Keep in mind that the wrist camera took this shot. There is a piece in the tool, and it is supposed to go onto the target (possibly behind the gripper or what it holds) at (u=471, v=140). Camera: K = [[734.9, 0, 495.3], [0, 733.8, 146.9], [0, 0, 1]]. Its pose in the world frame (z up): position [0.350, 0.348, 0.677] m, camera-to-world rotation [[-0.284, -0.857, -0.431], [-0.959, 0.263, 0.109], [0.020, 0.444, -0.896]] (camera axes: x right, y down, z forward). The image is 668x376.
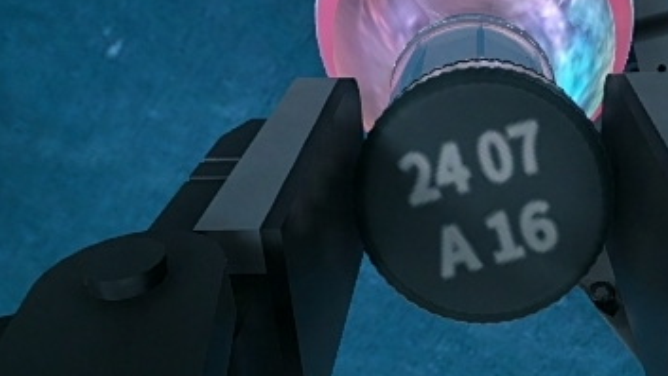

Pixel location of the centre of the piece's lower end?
(483, 171)
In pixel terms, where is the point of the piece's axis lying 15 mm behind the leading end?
(483, 194)
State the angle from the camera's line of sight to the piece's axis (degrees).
10°
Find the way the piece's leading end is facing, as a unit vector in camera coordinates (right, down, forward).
[-0.02, -0.15, 0.99]
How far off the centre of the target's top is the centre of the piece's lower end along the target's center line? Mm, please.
5.6 mm
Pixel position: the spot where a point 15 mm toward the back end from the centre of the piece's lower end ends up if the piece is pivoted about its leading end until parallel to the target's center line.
(483, 231)
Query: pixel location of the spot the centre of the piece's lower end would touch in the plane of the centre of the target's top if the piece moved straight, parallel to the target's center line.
(483, 153)
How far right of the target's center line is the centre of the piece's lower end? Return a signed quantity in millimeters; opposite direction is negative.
1.6
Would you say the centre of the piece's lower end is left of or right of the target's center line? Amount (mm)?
Right, 1.6 mm
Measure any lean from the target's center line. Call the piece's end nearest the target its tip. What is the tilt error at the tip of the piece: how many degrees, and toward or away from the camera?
18° away from the camera
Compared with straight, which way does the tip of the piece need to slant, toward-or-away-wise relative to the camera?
Toward the camera
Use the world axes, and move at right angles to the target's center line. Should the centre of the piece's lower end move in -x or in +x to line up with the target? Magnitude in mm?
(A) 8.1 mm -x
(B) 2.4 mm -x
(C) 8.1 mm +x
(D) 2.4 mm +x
D
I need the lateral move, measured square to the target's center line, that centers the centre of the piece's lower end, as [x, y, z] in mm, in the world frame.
[2.4, 0.9, 0.0]
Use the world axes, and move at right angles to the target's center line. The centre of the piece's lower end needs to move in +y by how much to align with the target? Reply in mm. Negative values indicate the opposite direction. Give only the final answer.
0.9
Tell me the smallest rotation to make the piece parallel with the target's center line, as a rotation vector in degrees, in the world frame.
[-5, -17, 0]
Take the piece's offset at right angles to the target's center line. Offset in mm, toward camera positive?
-2.0 mm
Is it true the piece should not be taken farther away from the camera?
Yes
